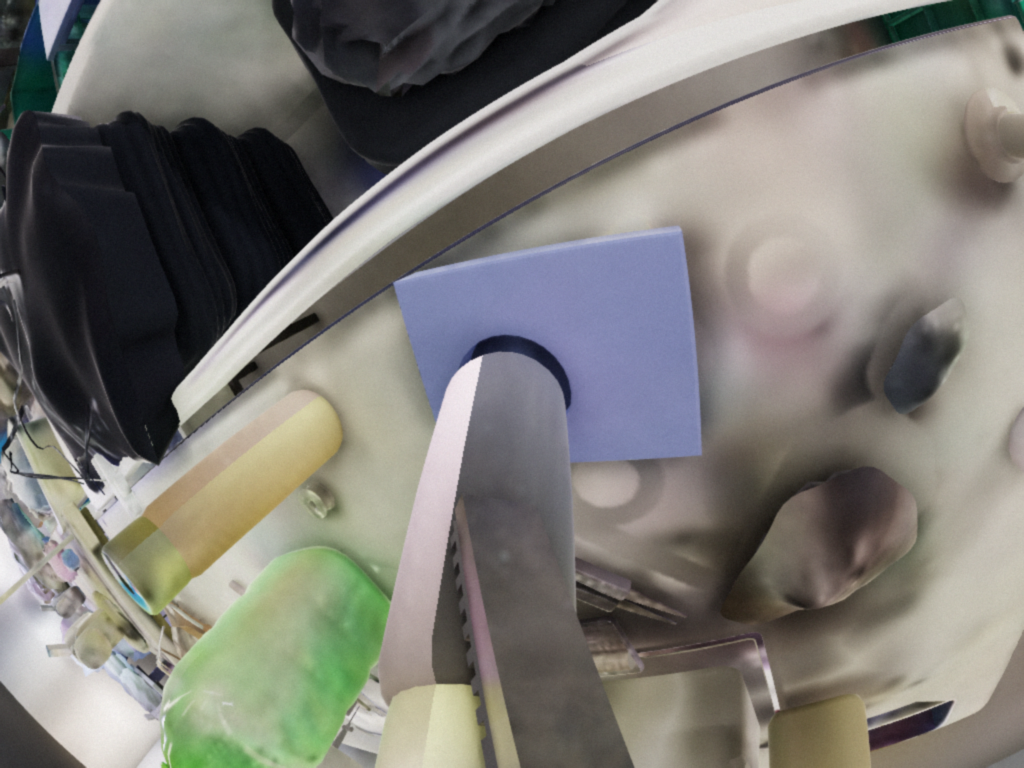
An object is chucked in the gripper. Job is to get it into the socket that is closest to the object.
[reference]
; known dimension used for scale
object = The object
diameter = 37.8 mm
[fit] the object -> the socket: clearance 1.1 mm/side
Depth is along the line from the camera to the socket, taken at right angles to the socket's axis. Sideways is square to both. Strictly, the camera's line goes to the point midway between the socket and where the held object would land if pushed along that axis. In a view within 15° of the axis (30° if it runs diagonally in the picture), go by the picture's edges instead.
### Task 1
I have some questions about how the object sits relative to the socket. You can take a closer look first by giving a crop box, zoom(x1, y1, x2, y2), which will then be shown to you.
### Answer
zoom(20, 148, 640, 768)
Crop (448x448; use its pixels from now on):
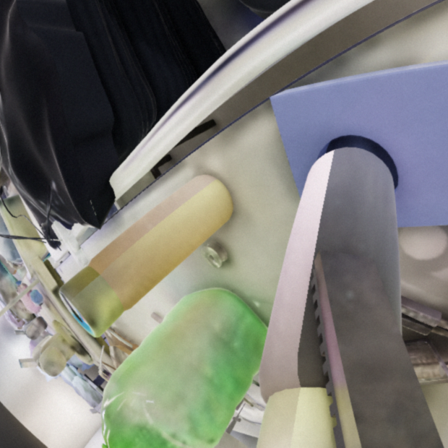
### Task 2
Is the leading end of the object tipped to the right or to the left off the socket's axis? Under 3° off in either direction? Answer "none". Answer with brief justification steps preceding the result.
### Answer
Leading end at [350, 184]
50 mm back along its center line: [342, 258]
If it were straight, that would be at [303, 254]
The difference has a component of 34.6 px to the right
At about 3.15 px/mm, that's 34.6 / 3.15 = 11.0 mm
Its back end leans asin(11.0 / 50) = 13° that way, so its leading end points to the left
Final answer: left
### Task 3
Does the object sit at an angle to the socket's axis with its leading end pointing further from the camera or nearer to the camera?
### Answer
further
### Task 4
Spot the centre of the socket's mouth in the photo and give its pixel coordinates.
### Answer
[355, 176]
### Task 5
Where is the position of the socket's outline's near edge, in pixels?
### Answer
[377, 143]
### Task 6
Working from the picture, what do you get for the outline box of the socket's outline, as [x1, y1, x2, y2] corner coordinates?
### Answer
[315, 134, 398, 213]
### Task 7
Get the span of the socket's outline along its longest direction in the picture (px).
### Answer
86
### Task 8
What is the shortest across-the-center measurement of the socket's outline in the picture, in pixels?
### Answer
73
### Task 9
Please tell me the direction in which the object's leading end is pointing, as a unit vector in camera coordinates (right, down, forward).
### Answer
[0.04, -0.43, 0.90]
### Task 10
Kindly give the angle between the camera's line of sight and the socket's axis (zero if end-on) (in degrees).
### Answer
31
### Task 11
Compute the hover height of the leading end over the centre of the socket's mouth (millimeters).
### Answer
8.2
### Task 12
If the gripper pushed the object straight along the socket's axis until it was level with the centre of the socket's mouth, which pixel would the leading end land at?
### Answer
[355, 176]
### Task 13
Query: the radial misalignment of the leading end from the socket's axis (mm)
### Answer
0.1
